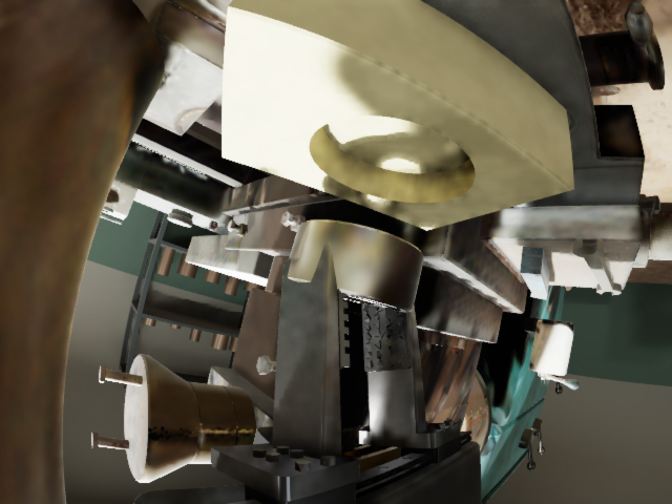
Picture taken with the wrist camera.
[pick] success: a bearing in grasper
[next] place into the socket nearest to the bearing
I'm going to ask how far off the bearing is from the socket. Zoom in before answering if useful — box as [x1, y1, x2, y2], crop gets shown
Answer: [220, 40, 550, 370]
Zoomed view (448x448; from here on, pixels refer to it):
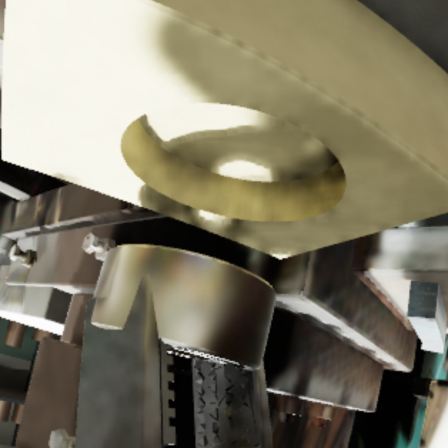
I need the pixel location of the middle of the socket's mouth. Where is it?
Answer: (231, 174)
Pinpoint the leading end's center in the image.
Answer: (191, 275)
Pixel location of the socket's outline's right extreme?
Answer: (339, 201)
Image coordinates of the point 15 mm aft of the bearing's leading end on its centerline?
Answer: (178, 326)
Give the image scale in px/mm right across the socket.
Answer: 4.2
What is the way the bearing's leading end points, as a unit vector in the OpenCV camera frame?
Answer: [0.25, -0.95, 0.18]
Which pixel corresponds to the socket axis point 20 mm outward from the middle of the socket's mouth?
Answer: (214, 252)
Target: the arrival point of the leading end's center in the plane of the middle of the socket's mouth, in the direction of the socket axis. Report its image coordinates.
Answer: (205, 213)
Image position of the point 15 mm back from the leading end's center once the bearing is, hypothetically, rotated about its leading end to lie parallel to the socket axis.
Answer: (179, 326)
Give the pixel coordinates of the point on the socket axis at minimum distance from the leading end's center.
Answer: (215, 250)
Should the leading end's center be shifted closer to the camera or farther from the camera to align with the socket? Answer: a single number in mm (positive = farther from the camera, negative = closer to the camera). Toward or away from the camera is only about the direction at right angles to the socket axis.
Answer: -28.5
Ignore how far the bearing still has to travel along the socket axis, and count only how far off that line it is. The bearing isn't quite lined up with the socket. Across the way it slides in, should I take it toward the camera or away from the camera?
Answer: toward
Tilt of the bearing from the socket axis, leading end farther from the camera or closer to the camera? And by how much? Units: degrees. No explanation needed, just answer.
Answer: 0.5° closer
